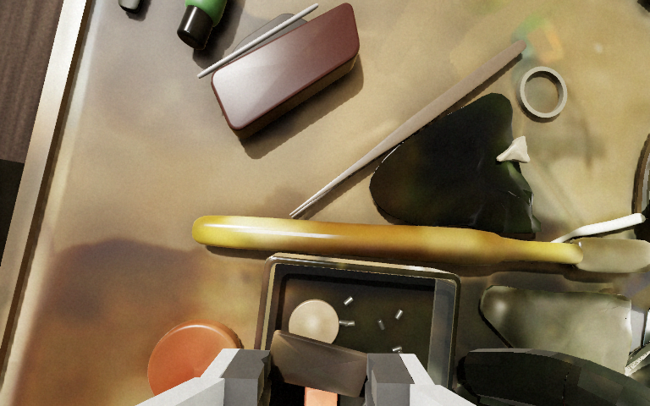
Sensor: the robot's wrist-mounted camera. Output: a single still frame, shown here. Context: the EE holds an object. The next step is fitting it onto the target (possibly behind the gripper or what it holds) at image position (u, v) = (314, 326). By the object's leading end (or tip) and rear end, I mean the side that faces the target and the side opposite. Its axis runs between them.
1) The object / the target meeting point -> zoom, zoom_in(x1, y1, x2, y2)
zoom_in(220, 246, 380, 406)
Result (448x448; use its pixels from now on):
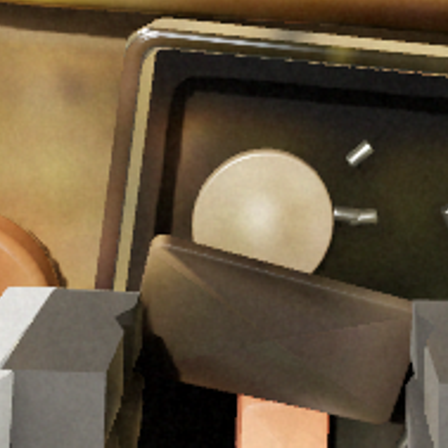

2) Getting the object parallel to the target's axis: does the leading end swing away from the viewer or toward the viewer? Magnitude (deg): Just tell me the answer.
11° away

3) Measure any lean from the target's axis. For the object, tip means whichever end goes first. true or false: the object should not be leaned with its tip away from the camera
false

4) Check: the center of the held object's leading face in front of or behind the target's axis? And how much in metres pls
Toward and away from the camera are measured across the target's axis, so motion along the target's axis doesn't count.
0.002 m behind

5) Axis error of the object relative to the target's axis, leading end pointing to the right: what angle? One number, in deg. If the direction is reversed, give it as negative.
8

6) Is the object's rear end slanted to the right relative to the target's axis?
No
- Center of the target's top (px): [263, 224]
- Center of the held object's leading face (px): [275, 323]
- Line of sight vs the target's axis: 24°
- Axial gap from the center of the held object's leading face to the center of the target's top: 0.021 m
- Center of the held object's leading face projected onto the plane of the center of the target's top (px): [264, 238]
